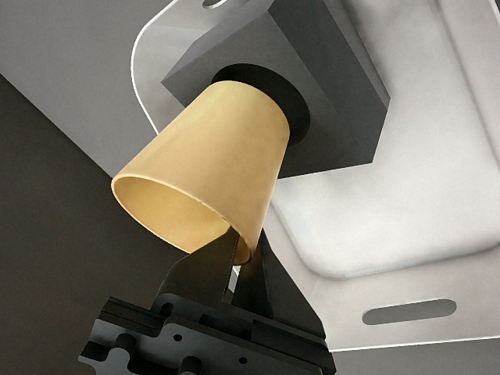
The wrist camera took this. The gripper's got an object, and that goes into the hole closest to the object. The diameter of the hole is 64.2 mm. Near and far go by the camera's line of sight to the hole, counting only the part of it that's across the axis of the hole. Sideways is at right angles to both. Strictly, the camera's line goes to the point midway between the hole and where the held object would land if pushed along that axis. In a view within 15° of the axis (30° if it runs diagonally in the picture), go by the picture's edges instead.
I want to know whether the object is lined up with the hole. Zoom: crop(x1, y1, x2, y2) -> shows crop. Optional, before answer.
crop(150, 0, 430, 280)
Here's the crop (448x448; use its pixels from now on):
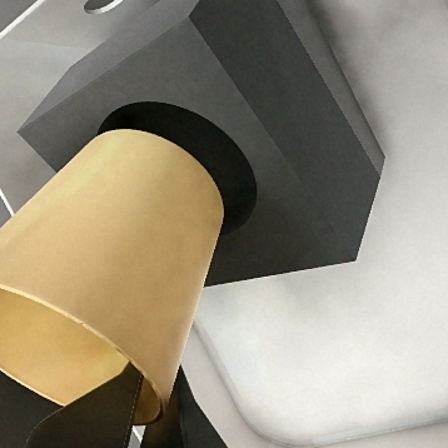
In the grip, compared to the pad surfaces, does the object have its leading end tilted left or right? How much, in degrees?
7.6 deg right
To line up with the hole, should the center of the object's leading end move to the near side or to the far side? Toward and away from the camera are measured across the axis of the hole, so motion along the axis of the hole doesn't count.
near side
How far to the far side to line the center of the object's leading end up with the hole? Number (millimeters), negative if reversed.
-5.0
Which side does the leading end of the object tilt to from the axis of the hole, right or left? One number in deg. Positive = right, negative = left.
0.6
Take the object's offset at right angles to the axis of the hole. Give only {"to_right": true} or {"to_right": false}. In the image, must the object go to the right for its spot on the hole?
{"to_right": true}
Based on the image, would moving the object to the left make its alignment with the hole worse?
Yes
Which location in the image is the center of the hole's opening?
(173, 177)
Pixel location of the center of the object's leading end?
(152, 191)
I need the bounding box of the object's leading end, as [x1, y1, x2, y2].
[83, 126, 225, 244]
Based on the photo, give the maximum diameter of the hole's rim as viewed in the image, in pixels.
175
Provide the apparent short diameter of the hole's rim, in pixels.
117
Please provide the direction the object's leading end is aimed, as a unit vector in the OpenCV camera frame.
[0.40, -0.77, 0.49]
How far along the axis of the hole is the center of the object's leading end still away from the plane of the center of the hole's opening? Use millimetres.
6.9 mm
